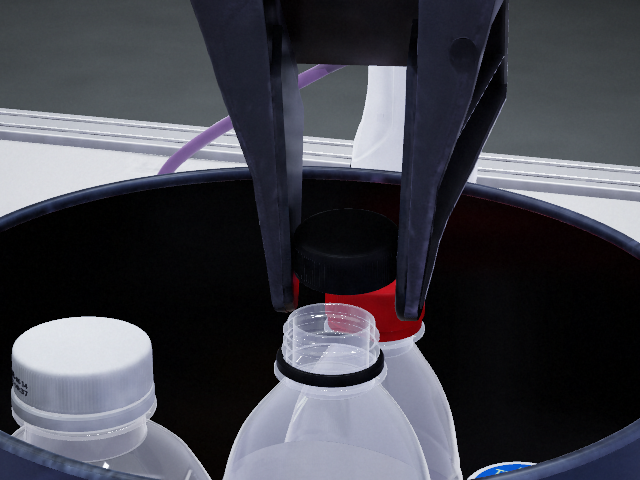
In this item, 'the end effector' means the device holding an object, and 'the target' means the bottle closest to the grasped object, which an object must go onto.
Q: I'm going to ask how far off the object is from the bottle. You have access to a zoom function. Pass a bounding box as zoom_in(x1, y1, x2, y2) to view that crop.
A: zoom_in(240, 190, 450, 400)
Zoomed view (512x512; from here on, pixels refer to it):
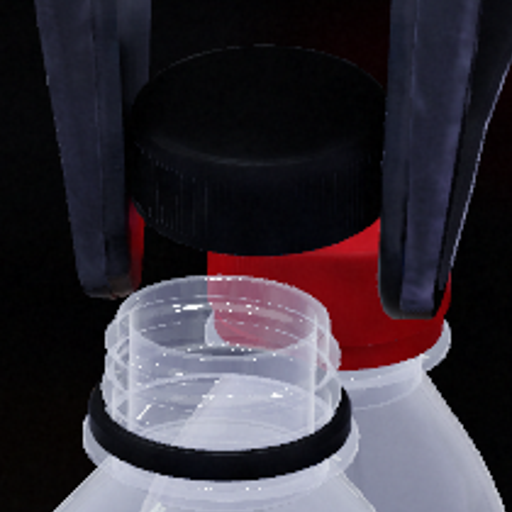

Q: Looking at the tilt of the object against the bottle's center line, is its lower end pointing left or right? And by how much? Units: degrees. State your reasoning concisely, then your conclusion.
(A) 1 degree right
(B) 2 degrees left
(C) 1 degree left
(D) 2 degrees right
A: Lower end at (262, 190)
10 mm back along its center line: (260, 113)
If it were straight, that would be at (264, 108)
The difference has a component of 3.4 px left
At about 8.8 px/mm, that's 3.4 / 8.8 = 0.4 mm
Its tail end leans asin(0.4 / 10) = 2° that way, so its lower end points right
Answer: D

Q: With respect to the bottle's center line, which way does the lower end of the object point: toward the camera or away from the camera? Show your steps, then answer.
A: If it were straight, the object would be seen about 68° from end-on
It's seen about 60° from end-on
Its tail end leans 68 - 60 = 8° toward the camera, so its lower end points away from the camera
Answer: Away

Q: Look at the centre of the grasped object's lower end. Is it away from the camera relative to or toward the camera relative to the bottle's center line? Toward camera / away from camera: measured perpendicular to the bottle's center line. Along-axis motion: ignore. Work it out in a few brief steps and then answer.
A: Lower end at (262, 190), bottle at (222, 315)
Gap along the axis ≈ 15.2 mm
Pushed straight on, it lands at (259, 311)
Its miss has a component of 5.6 px away from the camera
Scale that way ≈ 3.52 px/mm
Offset = 5.6 / 3.52 = 1.6 mm
Answer: Away
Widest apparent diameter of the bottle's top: 213 px
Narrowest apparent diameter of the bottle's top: 87 px
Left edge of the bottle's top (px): (115, 313)
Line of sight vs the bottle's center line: 66 degrees
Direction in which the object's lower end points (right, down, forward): [0.03, 0.87, 0.49]
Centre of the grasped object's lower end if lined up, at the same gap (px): (225, 194)
